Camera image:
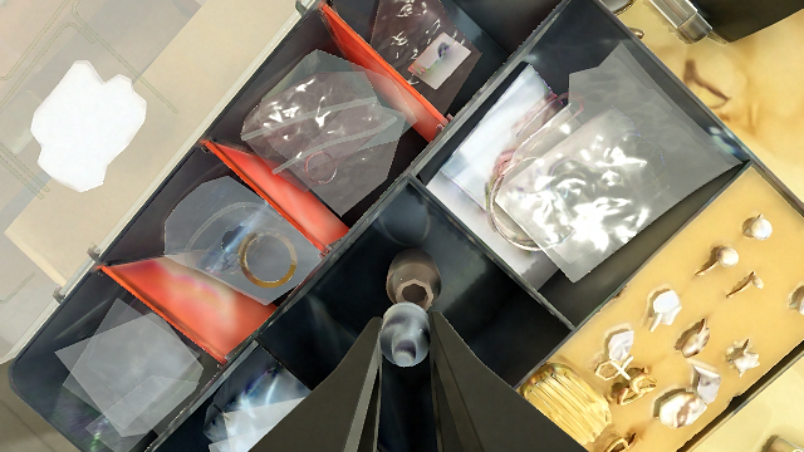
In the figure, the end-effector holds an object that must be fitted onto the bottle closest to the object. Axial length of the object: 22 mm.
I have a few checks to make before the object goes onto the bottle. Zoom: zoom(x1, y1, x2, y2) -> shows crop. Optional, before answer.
zoom(340, 260, 480, 400)
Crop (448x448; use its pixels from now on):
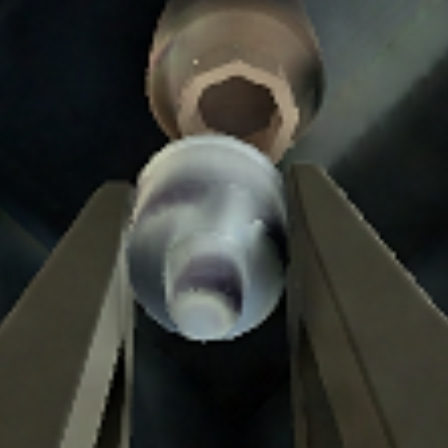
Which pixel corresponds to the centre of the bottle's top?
(236, 119)
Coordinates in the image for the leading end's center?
(212, 210)
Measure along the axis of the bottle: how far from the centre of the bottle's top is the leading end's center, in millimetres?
3 mm
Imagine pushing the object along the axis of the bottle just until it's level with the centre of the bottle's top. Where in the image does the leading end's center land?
(212, 201)
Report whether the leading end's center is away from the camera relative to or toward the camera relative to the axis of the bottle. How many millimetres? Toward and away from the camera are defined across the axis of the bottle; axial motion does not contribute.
Away, 9 mm
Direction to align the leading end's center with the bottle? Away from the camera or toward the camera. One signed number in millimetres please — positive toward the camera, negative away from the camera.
9
